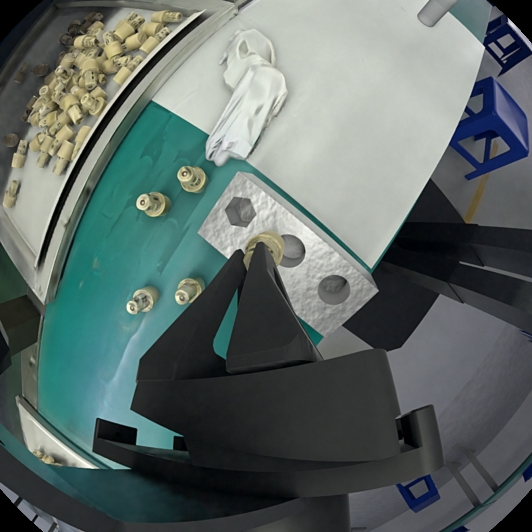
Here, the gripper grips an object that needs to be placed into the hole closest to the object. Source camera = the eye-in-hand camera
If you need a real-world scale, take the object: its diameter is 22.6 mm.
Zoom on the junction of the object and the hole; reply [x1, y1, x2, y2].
[230, 200, 360, 330]
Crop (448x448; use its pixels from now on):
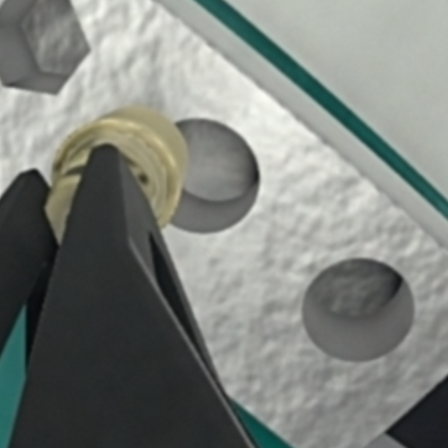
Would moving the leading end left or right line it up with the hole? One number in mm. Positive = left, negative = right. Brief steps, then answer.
Leading end at (137, 156), hole at (200, 177)
Gap along the axis ≈ 10.0 mm
Pushed straight in, it lands at (147, 144)
Its miss has a component of 53.1 px left
Scale that way ≈ 4.87 px/mm
Offset = 53.1 / 4.87 = 10.9 mm
Answer: -10.9
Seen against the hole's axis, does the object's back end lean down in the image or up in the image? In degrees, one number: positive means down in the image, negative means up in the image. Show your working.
Leading end at (137, 156)
10 mm back along its center line: (125, 170)
If it were straight, that would be at (125, 169)
The difference has a component of 0.8 px down in the image
At about 5.36 px/mm, that's 0.8 / 5.36 = 0.1 mm
Its back end leans asin(0.1 / 10) = 1° that way, so its leading end points up in the image
Answer: +1
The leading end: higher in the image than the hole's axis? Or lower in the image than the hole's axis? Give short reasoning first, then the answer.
Leading end at (137, 156), hole at (200, 177)
Gap along the axis ≈ 10.0 mm
Pushed straight in, it lands at (147, 144)
Its miss has a component of 29.2 px up in the image
Scale that way ≈ 4.78 px/mm
Offset = 29.2 / 4.78 = 6.1 mm
Answer: Higher
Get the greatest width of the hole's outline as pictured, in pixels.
121 px
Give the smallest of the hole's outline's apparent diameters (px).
113 px
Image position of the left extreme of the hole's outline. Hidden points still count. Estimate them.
(140, 173)
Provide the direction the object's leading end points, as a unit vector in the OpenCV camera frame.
[0.22, -0.33, 0.92]
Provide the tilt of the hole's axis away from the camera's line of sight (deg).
17°
